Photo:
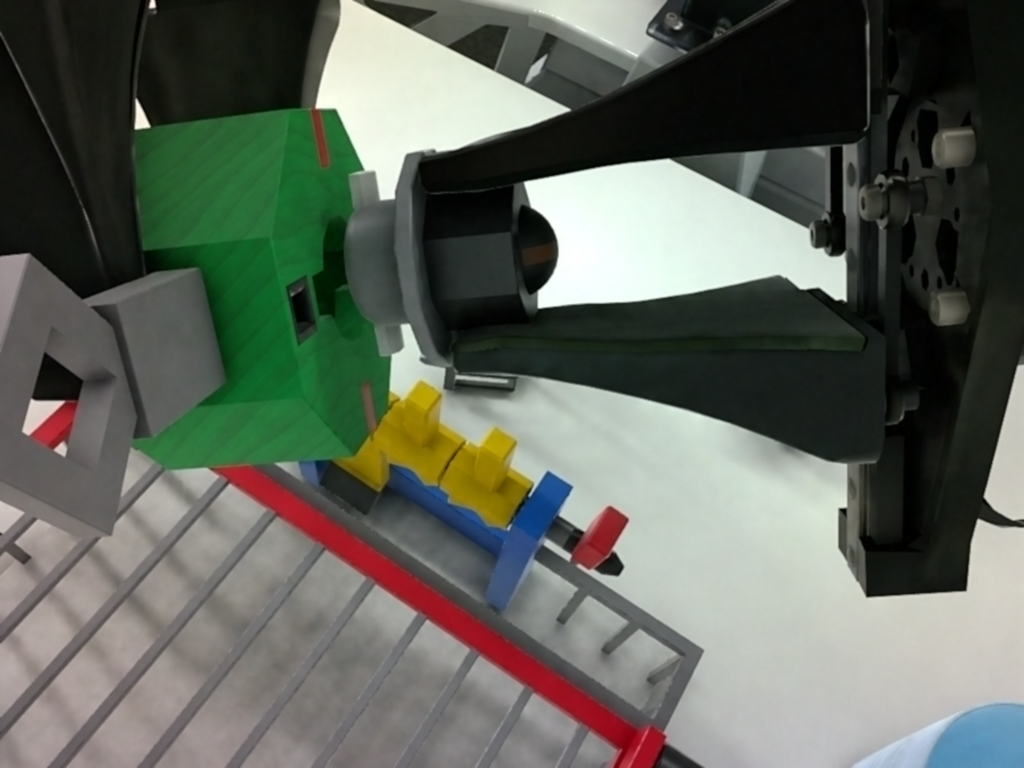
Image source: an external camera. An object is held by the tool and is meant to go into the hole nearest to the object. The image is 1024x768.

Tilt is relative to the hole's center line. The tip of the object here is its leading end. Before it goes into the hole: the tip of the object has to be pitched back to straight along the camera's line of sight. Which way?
Toward the lens

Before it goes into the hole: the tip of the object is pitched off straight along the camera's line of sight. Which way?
Away from the lens

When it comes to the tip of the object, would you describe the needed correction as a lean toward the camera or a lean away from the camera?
Toward

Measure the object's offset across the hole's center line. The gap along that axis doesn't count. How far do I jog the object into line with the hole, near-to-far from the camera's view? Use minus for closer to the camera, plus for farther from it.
+4.7 mm

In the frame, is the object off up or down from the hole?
up
